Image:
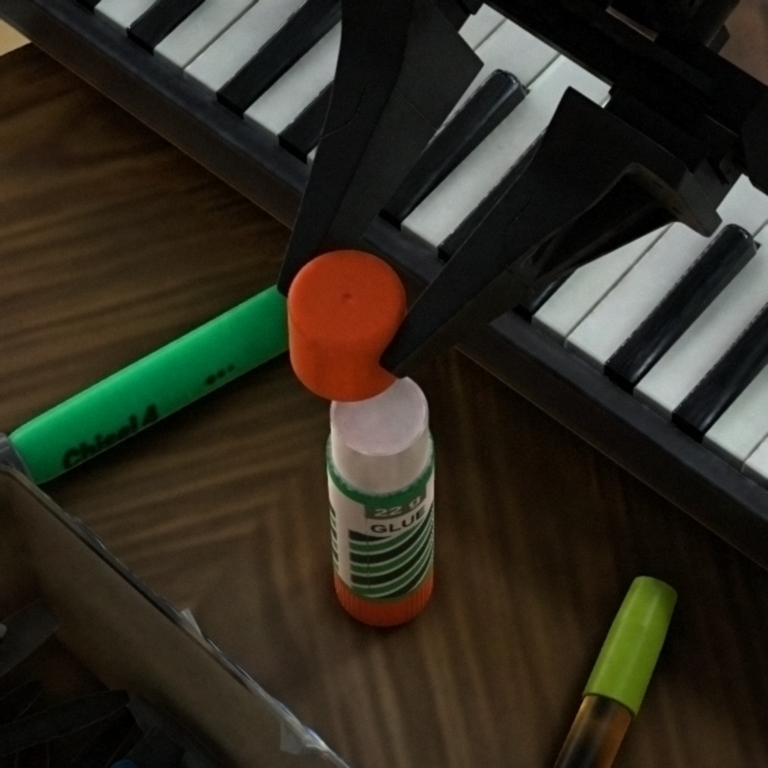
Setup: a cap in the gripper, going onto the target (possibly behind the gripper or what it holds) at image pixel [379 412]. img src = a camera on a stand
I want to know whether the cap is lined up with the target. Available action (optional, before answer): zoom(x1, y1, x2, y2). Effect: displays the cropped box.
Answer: zoom(170, 240, 450, 520)
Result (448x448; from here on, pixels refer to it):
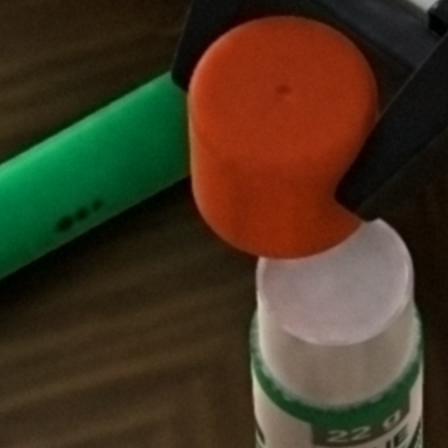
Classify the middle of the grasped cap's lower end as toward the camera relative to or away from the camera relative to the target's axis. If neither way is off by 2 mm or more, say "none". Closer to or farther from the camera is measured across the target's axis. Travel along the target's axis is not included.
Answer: Toward
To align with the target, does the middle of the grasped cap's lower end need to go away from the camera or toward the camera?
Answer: Away
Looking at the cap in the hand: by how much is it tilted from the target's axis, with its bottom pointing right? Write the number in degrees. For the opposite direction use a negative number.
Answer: 0
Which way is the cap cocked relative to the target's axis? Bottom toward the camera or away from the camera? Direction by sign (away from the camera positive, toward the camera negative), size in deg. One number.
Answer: 0
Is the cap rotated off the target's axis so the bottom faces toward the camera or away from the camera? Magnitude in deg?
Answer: 0°
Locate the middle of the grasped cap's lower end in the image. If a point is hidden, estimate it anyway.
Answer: [285, 178]
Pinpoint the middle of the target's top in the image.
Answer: [334, 275]
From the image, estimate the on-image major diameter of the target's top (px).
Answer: 157
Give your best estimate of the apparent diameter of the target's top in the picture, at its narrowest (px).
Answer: 139
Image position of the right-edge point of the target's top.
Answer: [414, 272]
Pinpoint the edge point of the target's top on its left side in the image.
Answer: [255, 278]
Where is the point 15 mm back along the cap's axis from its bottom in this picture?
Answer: [283, 123]
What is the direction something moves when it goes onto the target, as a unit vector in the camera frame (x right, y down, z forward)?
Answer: [0.01, 0.47, 0.88]
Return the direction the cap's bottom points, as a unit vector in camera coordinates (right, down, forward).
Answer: [0.01, 0.48, 0.88]
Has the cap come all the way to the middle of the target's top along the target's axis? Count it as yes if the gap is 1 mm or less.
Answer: No
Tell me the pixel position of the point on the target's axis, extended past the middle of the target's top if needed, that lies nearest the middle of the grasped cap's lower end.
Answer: [331, 159]
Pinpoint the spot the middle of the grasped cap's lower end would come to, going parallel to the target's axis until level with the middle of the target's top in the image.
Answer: [290, 293]
